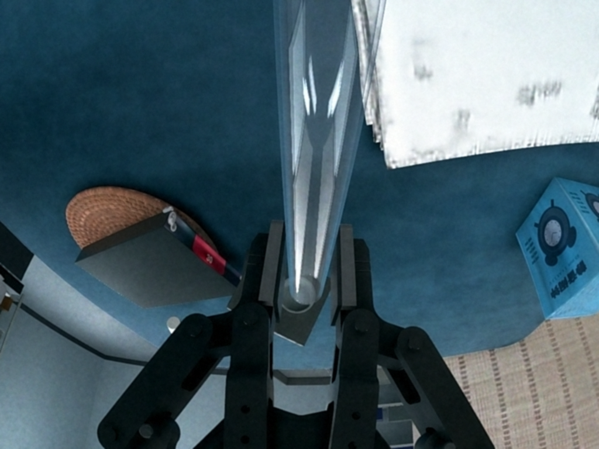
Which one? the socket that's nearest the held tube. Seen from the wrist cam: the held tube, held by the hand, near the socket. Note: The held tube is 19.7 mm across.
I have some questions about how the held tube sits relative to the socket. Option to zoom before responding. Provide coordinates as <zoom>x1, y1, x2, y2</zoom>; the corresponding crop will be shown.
<zoom>270, 220, 390, 340</zoom>
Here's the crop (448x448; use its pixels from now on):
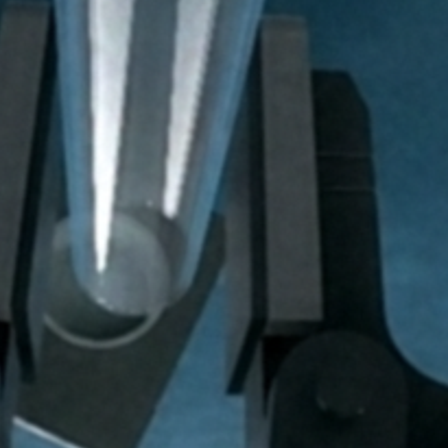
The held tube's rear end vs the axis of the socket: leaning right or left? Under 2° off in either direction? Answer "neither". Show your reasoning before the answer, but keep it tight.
Leading end at [134, 258]
50 mm back along its center line: [146, 132]
If it were straight, that would be at [167, 185]
The difference has a component of 20.1 px left
At about 8.36 px/mm, that's 20.1 / 8.36 = 2.4 mm
Its rear end leans asin(2.4 / 50) = 3° that way, so its leading end points right
Answer: left
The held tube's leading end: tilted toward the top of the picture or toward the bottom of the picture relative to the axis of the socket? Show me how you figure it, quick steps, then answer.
Leading end at [134, 258]
50 mm back along its center line: [146, 132]
If it were straight, that would be at [167, 185]
The difference has a component of 53.0 px toward the top of the picture
At about 8.05 px/mm, that's 53.0 / 8.05 = 6.6 mm
Its rear end leans asin(6.6 / 50) = 8° that way, so its leading end points toward the bottom of the picture
Answer: down
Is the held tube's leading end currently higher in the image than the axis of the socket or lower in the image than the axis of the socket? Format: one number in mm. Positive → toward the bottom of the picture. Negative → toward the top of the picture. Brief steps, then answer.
Leading end at [134, 258], socket at [99, 278]
Gap along the axis ≈ 8.0 mm
Pushed straight in, it lands at [131, 266]
Its miss has a component of 12.4 px toward the top of the picture
Scale that way ≈ 5.87 px/mm
Offset = 12.4 / 5.87 = 2.1 mm
Answer: -2.1
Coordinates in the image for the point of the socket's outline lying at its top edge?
[99, 216]
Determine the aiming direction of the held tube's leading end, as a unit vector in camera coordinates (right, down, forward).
[-0.01, 0.49, 0.87]
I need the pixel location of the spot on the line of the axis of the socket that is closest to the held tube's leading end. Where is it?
[101, 270]
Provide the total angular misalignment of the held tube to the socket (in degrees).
8°
